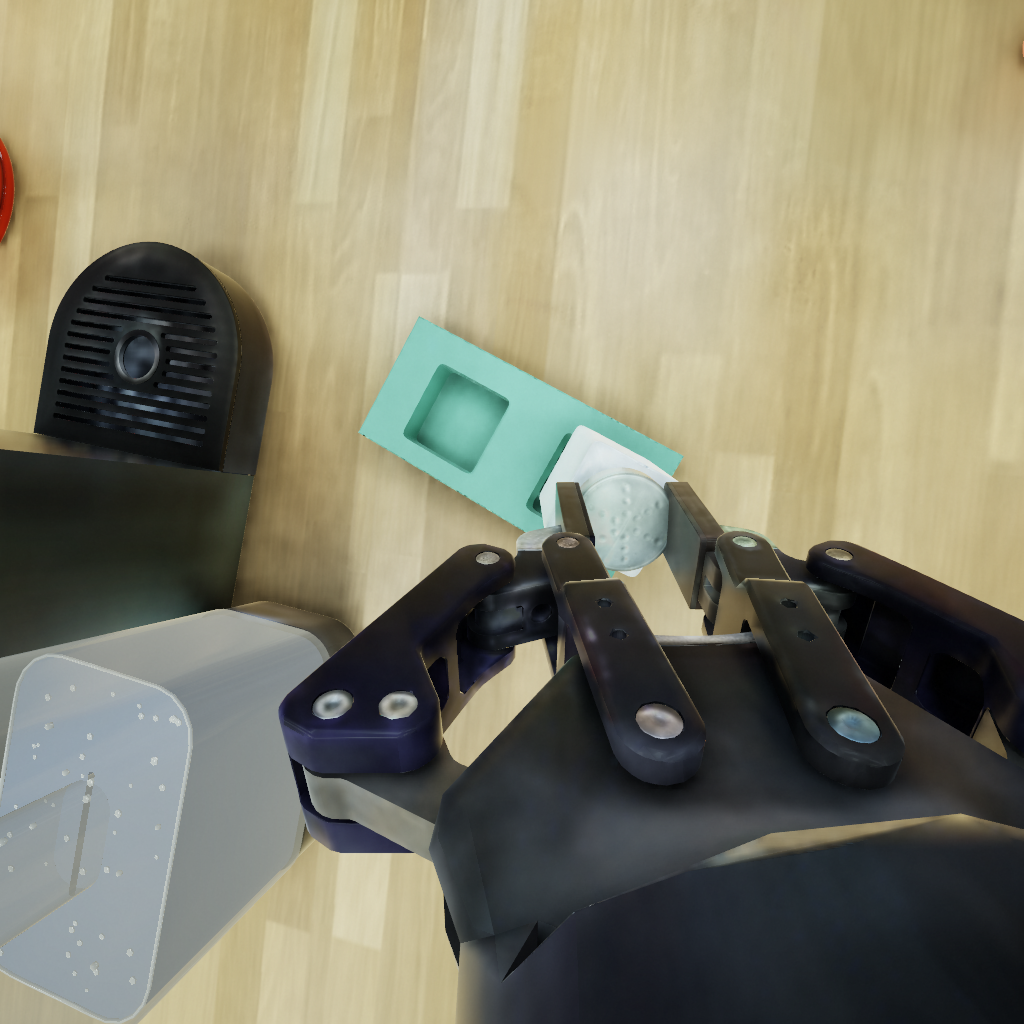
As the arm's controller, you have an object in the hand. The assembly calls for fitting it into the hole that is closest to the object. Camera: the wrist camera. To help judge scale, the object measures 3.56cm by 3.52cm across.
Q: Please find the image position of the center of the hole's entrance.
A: [583, 490]
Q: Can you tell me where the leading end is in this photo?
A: [595, 480]
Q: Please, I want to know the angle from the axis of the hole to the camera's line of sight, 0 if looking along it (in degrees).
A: 6°
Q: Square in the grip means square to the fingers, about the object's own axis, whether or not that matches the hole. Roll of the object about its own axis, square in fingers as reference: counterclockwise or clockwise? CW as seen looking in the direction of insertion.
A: clockwise
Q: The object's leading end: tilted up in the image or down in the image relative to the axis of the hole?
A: up
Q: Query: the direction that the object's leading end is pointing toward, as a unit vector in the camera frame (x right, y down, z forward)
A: [0.01, -0.25, 0.97]
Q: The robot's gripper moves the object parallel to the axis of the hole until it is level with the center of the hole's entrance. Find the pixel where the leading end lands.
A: [596, 482]
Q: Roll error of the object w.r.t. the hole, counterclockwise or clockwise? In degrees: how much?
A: counterclockwise, 1°
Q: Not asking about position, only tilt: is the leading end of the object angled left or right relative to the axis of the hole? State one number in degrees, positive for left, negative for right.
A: 11
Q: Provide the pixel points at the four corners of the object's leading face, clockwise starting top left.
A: [578, 422], [654, 463], [611, 536], [536, 498]
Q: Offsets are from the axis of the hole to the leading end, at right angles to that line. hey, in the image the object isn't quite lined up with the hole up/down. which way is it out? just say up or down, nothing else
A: up
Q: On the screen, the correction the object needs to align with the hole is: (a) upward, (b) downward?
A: (b) downward
